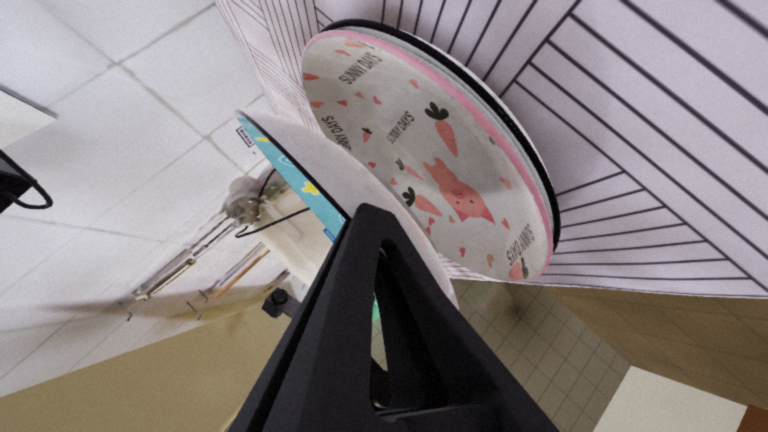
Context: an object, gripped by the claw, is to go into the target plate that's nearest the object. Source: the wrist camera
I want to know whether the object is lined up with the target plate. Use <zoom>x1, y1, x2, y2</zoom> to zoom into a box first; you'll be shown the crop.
<zoom>190, 2, 620, 432</zoom>
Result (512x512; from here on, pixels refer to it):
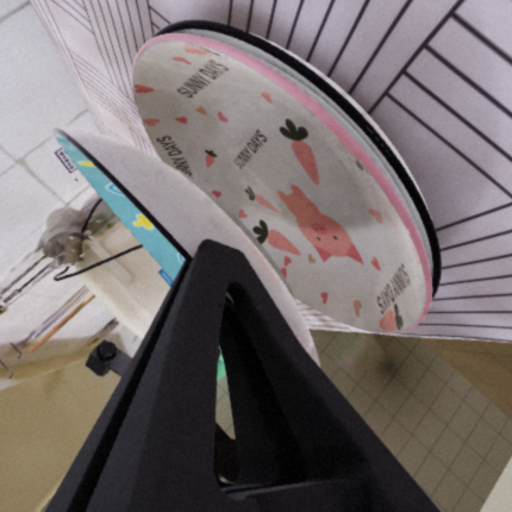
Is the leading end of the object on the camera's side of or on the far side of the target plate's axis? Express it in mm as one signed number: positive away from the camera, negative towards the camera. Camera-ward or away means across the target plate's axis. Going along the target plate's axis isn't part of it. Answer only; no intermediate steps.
9
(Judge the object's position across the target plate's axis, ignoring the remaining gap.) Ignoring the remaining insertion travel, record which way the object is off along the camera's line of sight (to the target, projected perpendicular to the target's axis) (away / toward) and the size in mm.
Away, 9 mm
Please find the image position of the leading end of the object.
(225, 247)
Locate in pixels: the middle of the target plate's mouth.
(254, 216)
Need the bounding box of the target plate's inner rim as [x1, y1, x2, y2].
[134, 45, 422, 328]
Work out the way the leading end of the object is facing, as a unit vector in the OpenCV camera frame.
[0.72, -0.66, 0.22]
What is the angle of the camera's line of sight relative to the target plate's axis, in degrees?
69.9°
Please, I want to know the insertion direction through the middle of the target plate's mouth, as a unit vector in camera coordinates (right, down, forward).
[0.68, -0.71, 0.21]
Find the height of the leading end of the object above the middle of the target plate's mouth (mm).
24 mm
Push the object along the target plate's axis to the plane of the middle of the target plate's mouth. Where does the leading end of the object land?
(251, 220)
